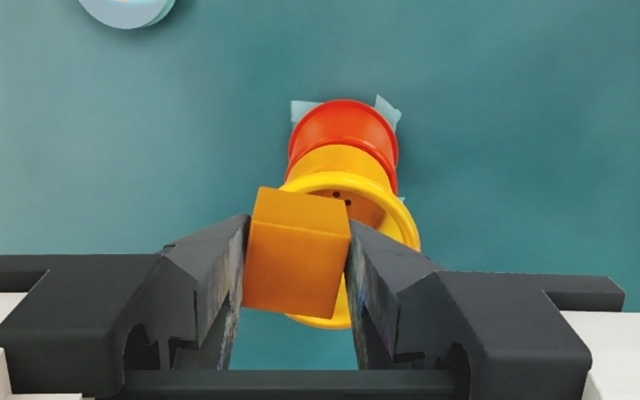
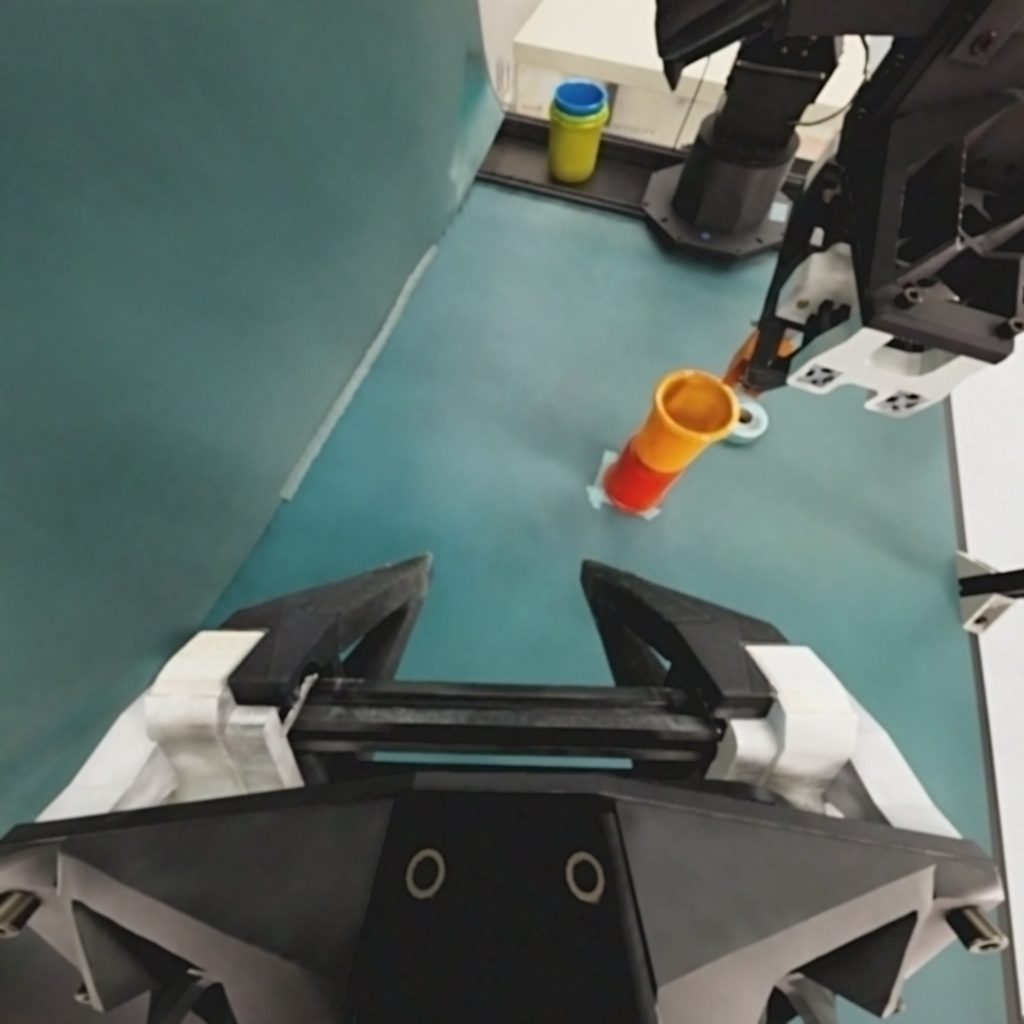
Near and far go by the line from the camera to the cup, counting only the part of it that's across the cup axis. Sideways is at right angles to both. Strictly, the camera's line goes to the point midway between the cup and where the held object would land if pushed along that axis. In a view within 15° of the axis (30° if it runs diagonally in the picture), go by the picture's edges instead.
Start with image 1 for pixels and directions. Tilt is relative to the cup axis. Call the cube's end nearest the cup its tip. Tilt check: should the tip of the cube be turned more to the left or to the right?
right
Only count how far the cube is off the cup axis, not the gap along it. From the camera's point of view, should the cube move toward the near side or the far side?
Toward the far side.
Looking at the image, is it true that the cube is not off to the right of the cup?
Yes
